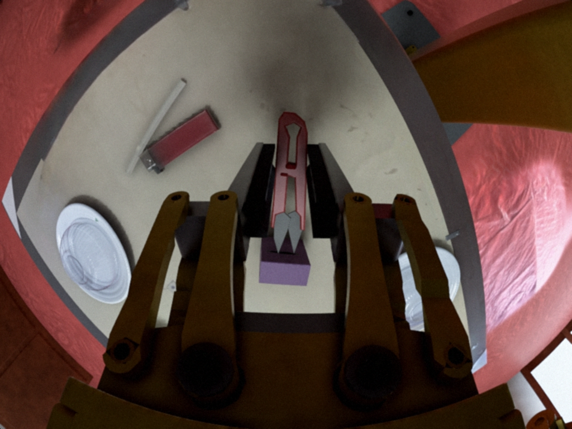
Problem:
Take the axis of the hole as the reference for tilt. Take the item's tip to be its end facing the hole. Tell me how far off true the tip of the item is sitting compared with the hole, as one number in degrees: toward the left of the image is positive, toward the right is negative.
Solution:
-4°
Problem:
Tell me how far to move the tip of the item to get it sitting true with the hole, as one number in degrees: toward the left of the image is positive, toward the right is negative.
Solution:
4°
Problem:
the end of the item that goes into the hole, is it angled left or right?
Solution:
right
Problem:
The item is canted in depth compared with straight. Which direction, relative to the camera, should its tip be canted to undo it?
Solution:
Toward the camera
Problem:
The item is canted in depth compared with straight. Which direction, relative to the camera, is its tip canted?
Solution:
Away from the camera
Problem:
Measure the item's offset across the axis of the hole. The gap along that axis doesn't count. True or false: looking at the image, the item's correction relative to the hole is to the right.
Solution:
False
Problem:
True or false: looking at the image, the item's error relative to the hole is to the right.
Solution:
True
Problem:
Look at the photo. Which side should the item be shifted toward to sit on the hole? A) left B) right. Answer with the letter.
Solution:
A
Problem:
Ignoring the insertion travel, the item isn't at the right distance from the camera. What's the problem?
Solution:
It's too close to the camera.
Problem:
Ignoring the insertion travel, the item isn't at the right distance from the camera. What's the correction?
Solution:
Move it farther from the camera.
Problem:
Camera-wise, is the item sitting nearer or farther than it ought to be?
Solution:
nearer
